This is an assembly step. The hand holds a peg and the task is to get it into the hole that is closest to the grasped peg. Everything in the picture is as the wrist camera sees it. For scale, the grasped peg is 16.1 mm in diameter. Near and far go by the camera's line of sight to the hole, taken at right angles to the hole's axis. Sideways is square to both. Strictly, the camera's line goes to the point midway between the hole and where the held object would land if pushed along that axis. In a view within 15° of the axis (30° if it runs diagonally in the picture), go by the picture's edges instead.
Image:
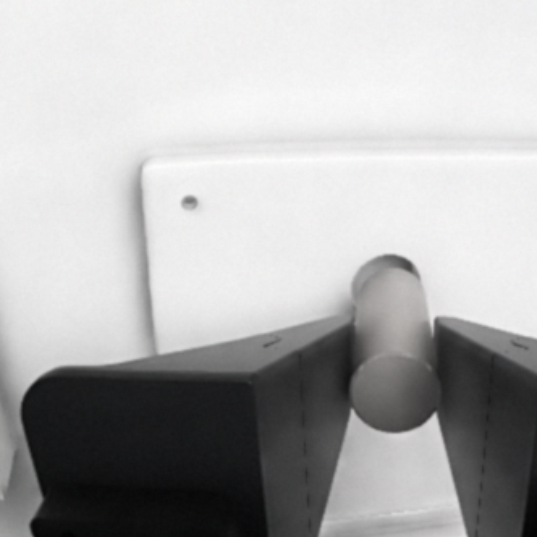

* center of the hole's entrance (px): (385,287)
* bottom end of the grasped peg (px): (392,300)
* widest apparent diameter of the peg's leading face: 69 px
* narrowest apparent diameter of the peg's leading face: 64 px
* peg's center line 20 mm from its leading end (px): (393,332)
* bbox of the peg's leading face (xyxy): [357, 267, 426, 332]
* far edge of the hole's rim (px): (399,313)
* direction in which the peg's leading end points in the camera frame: [0.01, -0.37, 0.93]
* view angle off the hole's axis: 31.9°
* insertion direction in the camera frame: [-0.23, -0.52, 0.82]
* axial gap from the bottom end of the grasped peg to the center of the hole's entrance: 5.4 mm
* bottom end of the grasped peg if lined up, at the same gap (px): (391,298)
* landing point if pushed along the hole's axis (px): (386,289)

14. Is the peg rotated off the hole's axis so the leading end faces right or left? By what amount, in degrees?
8.2° right

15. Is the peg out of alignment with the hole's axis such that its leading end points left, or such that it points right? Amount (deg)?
8.2° right

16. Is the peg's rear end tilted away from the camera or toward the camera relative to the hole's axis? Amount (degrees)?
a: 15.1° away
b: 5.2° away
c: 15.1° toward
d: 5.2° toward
c

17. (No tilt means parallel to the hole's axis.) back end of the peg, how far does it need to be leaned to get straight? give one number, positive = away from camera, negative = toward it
+15.1°
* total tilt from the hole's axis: 17.1°
